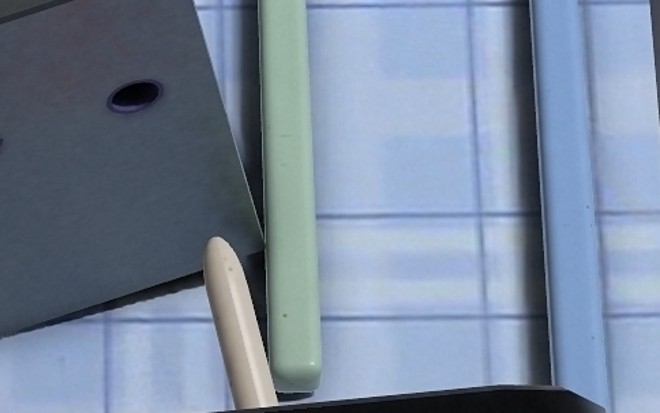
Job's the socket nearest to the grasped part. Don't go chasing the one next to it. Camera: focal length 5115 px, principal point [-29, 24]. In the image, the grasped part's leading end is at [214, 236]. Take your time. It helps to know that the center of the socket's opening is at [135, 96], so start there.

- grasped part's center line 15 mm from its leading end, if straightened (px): [247, 336]

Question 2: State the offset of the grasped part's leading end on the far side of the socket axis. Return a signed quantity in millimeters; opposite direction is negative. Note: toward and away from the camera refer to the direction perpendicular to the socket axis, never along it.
-0.3
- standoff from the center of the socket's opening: 23.5 mm
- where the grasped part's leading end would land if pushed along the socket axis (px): [163, 85]
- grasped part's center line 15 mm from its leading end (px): [241, 347]
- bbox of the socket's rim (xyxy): [111, 82, 158, 110]

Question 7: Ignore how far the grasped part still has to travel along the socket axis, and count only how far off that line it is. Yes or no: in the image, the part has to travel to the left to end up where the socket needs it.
Yes

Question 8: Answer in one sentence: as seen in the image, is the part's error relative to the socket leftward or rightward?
Its error is rightward.
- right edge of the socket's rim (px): [158, 88]

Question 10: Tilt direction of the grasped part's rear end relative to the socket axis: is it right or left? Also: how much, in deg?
left, 4°
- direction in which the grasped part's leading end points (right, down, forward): [-0.22, -0.91, 0.35]

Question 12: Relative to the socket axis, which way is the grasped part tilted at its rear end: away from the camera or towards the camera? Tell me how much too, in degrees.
away, 12°

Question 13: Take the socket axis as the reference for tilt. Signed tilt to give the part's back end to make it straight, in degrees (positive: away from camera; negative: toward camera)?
-12°
